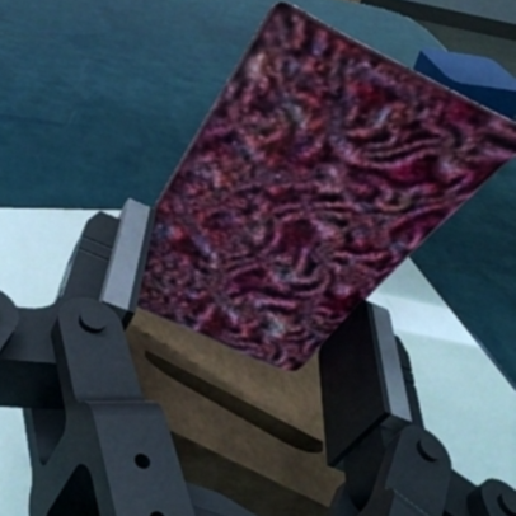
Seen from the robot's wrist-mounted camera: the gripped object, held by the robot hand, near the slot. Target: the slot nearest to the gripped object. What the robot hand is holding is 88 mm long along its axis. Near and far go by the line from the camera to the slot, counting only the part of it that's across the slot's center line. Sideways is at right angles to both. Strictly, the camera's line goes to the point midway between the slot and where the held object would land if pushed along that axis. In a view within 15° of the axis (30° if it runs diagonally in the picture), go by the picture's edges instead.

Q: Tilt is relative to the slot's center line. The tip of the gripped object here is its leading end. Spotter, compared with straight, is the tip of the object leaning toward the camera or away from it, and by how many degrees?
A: Away from the camera, 4.4°
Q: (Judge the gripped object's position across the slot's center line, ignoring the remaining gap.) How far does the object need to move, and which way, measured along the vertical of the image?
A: 20.8 mm toward the bottom
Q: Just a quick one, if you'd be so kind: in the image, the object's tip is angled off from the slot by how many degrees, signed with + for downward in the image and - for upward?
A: +8.0°
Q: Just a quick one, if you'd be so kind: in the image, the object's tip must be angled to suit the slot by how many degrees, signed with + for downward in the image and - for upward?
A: -8.0°
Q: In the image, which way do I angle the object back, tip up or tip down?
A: Tip up
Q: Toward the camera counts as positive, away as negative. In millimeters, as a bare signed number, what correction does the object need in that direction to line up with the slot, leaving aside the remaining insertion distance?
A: -2.1
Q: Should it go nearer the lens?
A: No
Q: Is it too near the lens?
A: Yes
